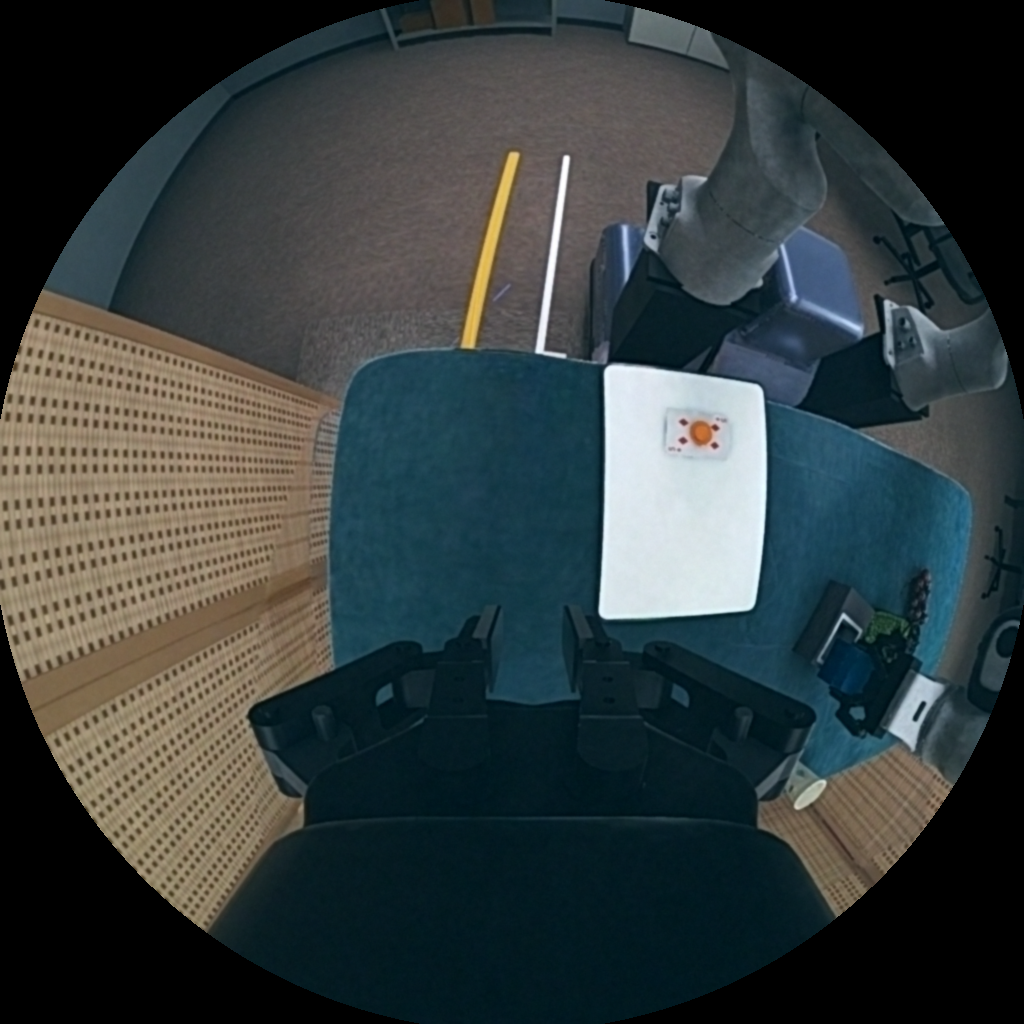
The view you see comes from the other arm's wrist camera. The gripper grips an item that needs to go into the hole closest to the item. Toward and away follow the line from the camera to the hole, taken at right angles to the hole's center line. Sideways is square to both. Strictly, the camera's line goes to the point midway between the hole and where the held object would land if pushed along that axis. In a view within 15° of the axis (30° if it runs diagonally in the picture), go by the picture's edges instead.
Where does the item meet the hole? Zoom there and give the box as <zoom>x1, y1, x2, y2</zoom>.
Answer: <zoom>790, 610, 920, 740</zoom>
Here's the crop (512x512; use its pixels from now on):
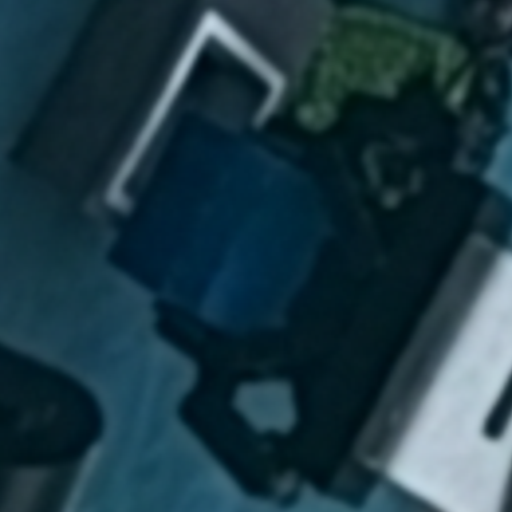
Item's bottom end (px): (186,207)
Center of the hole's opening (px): (200,138)
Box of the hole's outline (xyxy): [118, 29, 274, 238]
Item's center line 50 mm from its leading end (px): (263,251)
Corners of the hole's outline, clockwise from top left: (208,29), (274,88), (189,238), (118,190)
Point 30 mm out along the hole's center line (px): (250,166)
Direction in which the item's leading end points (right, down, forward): [0.16, 0.02, 0.99]
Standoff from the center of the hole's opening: 8 mm
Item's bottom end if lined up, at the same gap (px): (213,145)
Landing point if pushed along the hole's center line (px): (174,199)
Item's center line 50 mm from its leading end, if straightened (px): (269,259)
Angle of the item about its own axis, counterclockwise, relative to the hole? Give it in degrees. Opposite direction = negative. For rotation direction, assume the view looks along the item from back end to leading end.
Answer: 3
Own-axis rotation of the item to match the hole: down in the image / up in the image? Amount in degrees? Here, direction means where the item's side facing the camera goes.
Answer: Up, 3°
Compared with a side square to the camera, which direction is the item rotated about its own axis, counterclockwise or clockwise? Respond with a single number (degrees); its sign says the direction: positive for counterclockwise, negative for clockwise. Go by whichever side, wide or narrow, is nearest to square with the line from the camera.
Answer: 0
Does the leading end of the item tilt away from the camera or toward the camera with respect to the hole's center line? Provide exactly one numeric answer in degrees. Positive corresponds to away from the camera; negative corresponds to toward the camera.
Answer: 8
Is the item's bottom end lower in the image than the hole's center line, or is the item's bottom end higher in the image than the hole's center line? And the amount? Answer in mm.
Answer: Lower, 25 mm
